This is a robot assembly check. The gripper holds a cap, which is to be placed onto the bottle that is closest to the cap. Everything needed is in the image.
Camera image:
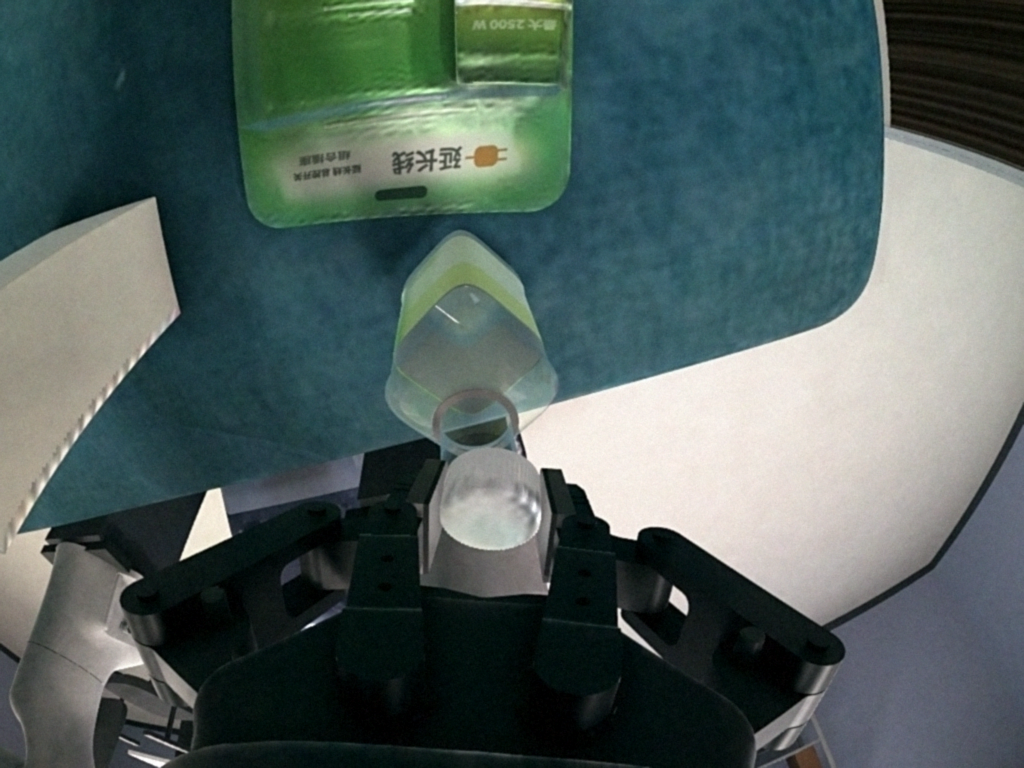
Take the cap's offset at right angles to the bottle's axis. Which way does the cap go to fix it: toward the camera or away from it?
Toward the camera, 6.0 mm.
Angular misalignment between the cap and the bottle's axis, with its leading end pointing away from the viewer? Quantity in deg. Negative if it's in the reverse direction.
+1
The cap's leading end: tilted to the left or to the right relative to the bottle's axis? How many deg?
Right, 9°
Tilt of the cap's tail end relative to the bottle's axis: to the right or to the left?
Left
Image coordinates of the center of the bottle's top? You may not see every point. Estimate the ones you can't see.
(475, 425)
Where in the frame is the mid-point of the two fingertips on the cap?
(491, 498)
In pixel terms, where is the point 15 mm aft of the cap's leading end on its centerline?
(490, 516)
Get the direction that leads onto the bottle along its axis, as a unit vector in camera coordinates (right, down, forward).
[-0.13, -0.56, 0.82]
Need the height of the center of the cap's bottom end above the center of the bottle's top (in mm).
23.5 mm
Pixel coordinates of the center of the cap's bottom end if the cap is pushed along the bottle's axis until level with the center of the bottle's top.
(486, 437)
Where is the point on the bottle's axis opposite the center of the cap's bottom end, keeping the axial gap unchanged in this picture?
(480, 471)
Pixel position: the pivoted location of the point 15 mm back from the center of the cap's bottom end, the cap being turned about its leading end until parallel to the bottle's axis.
(497, 516)
